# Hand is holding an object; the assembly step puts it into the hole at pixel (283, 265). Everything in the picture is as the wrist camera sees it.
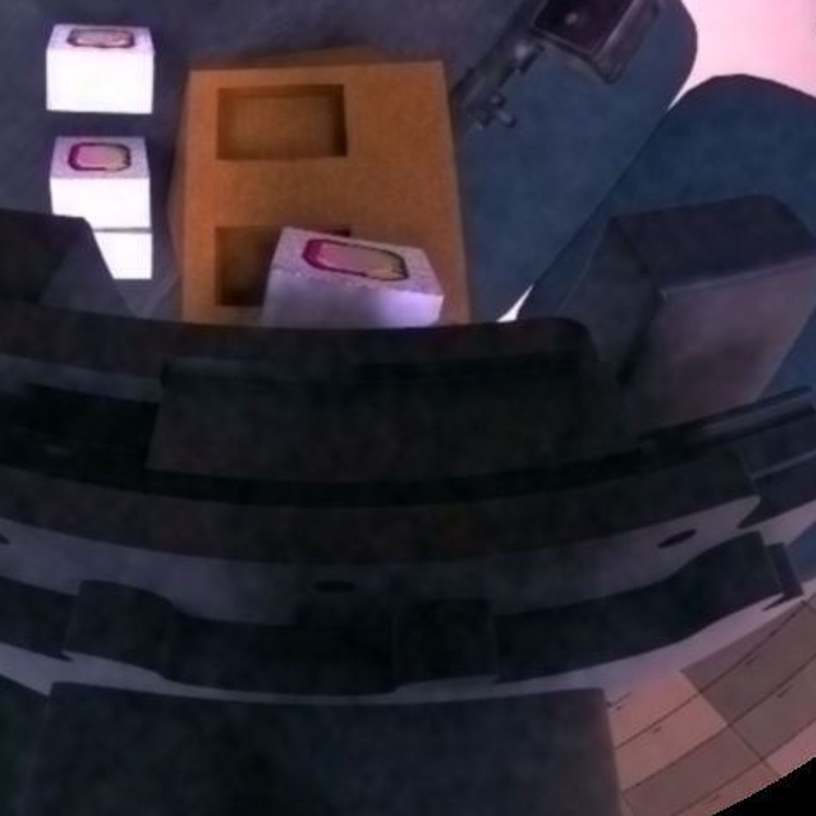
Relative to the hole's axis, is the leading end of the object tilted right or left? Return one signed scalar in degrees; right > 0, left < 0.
1

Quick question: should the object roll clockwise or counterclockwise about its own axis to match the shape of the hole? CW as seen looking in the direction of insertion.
Counterclockwise

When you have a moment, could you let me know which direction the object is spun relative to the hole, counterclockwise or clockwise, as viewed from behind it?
Clockwise

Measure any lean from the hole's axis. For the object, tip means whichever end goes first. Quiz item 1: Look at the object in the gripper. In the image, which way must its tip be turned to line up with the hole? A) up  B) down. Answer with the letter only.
B

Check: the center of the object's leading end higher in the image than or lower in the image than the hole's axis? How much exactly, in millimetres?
4 mm lower

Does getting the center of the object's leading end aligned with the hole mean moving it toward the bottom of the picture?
No

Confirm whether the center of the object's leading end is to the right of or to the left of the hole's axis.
Right
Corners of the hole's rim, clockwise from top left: x=214, y=225, x=351, y=222, x=355, y=304, x=214, y=307
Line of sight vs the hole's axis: 7°
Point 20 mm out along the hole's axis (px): x=278, y=257

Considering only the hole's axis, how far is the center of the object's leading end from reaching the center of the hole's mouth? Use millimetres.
Unclear when looking along the axis: about 0 to 12 mm. A side view would help.
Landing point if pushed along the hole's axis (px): x=345, y=278
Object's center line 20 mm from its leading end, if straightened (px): x=348, y=268
